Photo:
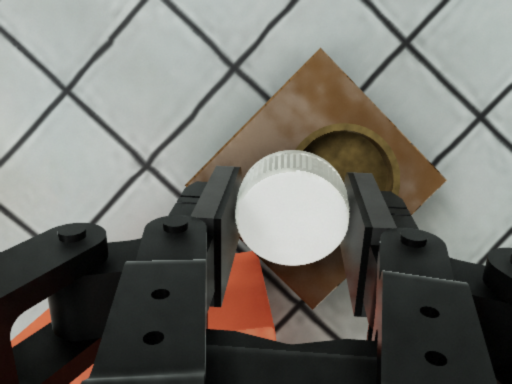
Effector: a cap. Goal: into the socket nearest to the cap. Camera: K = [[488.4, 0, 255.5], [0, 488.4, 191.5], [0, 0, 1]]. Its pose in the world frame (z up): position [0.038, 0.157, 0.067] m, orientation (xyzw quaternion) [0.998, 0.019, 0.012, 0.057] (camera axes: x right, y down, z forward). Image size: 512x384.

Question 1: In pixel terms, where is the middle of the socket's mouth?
(343, 181)
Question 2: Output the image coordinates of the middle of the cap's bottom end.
(292, 198)
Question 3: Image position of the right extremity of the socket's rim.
(393, 181)
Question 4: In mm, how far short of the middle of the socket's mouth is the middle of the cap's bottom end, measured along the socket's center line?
Hard to tell when looking along the axis: probably 5 to 21 mm. A side view would help.
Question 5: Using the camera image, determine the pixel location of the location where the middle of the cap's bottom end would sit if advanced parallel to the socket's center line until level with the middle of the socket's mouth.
(288, 192)
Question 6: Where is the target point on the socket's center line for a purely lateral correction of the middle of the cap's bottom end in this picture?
(352, 186)
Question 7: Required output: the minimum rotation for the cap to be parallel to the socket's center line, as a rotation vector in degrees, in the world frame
[-21, 5, 0]
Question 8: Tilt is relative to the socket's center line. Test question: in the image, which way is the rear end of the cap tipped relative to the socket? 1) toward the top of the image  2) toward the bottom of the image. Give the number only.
2
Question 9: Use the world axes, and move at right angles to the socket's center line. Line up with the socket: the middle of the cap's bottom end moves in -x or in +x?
+x
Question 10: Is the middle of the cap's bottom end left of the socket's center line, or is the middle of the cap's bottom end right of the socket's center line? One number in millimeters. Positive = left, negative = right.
17
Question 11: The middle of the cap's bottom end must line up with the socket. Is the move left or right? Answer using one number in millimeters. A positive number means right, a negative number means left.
17
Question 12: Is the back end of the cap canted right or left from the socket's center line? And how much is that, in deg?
Left, 5.3 degrees
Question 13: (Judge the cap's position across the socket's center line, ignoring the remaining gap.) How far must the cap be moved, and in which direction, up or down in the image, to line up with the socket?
3 mm up
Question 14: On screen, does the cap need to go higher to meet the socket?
Yes
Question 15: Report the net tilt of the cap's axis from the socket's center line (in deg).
21.8 degrees
